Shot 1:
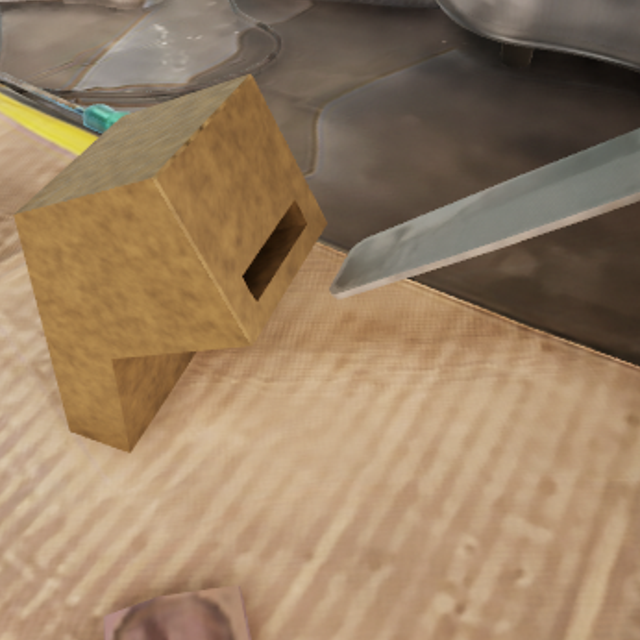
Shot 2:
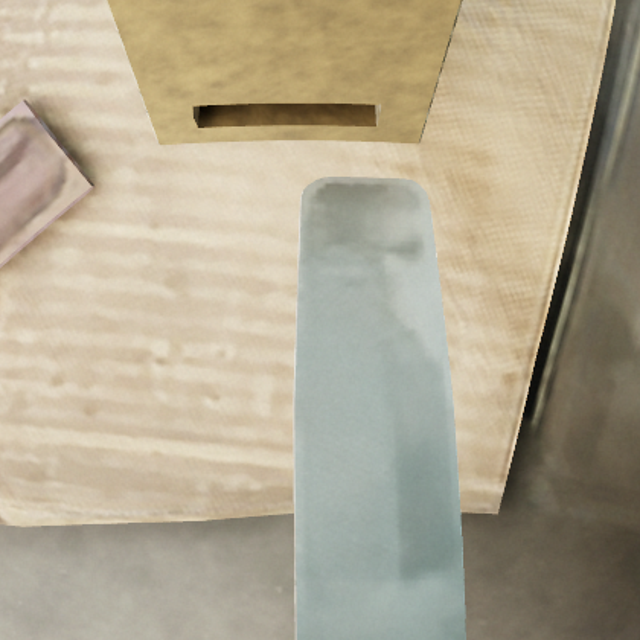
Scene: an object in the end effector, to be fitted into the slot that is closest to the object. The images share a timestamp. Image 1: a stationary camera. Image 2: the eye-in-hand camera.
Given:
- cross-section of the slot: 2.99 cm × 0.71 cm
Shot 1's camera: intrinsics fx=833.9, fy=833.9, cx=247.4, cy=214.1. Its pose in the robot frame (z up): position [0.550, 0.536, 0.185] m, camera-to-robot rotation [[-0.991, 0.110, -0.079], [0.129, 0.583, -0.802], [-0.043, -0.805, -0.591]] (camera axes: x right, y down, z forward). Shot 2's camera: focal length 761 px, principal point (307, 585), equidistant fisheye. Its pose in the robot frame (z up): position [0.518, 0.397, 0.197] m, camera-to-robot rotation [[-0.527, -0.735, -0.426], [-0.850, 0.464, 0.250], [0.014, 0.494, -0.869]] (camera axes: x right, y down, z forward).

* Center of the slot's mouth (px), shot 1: (276, 248)
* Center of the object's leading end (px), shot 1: (340, 271)
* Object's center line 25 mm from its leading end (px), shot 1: (427, 239)
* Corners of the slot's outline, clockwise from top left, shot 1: (295, 198), (307, 223), (256, 303), (241, 276)
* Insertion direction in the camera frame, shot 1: [-0.79, 0.17, 0.59]
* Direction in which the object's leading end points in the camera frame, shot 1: [-0.69, 0.33, 0.64]
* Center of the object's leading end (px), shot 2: (365, 178)
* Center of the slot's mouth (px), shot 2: (286, 114)
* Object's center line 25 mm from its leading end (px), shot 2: (372, 294)
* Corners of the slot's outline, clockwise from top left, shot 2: (190, 106), (382, 104), (378, 127), (196, 128)
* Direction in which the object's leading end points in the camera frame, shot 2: [-0.01, -0.99, 0.14]
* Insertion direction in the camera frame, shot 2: [0.00, -1.00, -0.05]
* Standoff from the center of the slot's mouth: 2.8 mm
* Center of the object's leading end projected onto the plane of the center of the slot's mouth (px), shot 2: (365, 165)
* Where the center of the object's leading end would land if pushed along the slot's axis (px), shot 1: (330, 273)
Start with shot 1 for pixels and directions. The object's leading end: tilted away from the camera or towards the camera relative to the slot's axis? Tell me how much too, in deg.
6 degrees away
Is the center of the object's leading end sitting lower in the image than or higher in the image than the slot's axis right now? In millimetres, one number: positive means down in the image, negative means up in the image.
7.7
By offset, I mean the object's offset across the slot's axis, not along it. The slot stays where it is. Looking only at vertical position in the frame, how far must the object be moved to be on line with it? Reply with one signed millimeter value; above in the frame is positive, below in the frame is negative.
+7.7 mm
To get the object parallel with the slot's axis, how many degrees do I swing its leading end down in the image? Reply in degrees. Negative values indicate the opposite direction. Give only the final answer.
-10
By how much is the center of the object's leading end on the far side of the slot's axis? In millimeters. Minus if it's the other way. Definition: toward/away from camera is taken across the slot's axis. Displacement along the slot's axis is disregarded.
21.3
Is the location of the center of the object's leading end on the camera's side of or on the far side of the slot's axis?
Far side
